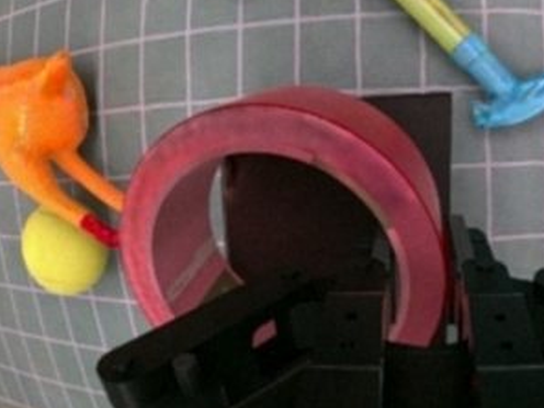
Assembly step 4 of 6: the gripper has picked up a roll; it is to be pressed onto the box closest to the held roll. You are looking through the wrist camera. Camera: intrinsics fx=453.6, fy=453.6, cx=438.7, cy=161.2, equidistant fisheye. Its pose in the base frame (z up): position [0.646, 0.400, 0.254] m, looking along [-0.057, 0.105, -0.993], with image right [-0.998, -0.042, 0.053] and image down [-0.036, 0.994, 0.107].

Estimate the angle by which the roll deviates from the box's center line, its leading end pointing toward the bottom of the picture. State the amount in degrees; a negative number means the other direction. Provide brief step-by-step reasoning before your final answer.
Leading end at (303, 224)
30 mm back along its center line: (283, 261)
If it were straight, that would be at (281, 246)
The difference has a component of 15.4 px toward the bottom of the picture
At about 2.96 px/mm, that's 15.4 / 2.96 = 5.2 mm
Its tail end leans asin(5.2 / 30) = 10° that way, so its leading end points toward the top of the picture
Answer: -10
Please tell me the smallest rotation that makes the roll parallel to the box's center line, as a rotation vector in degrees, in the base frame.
[10, 1, 0]
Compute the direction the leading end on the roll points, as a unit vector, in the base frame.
[0.01, -0.17, -0.98]
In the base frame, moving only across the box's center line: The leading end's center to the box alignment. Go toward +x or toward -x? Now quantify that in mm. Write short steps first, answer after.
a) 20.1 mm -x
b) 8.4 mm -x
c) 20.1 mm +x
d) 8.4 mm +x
Move to the right ≈ 8.1 mm, along [-1.00, -0.04, 0.00]
Move toward the bottom of the picture ≈ 8.7 mm, along [-0.04, 1.00, 0.00]
x: 8.1 × -1.0 + 8.7 × -0.04 = -8.4 mm
Answer: b
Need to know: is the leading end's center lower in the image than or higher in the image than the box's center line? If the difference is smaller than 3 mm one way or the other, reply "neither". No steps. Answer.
higher
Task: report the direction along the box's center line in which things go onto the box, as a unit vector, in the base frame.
[0.00, 0.00, -1.00]
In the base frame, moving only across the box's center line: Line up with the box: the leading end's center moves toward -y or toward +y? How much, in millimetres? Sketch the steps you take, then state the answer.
Move to the right ≈ 8.1 mm, along [-1.00, -0.04, 0.00]
Move toward the bottom of the picture ≈ 8.7 mm, along [-0.04, 1.00, 0.00]
y: 8.1 × -0.04 + 8.7 × 1.0 = 8.4 mm
Answer: 8.4 mm +y
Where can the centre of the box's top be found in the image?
(331, 237)
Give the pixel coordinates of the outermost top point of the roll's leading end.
(292, 84)
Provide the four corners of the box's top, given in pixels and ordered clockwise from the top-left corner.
(217, 97), (453, 96), (447, 359), (236, 349)
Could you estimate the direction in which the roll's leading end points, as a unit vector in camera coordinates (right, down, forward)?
[-0.06, -0.28, 0.96]
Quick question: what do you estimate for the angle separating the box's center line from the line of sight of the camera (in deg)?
19
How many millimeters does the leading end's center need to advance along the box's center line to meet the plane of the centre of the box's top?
13.3 mm
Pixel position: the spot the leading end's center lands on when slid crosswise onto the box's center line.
(324, 246)
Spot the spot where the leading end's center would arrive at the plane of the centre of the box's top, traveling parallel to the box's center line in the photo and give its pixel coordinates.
(311, 216)
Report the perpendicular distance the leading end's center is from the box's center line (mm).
11.8
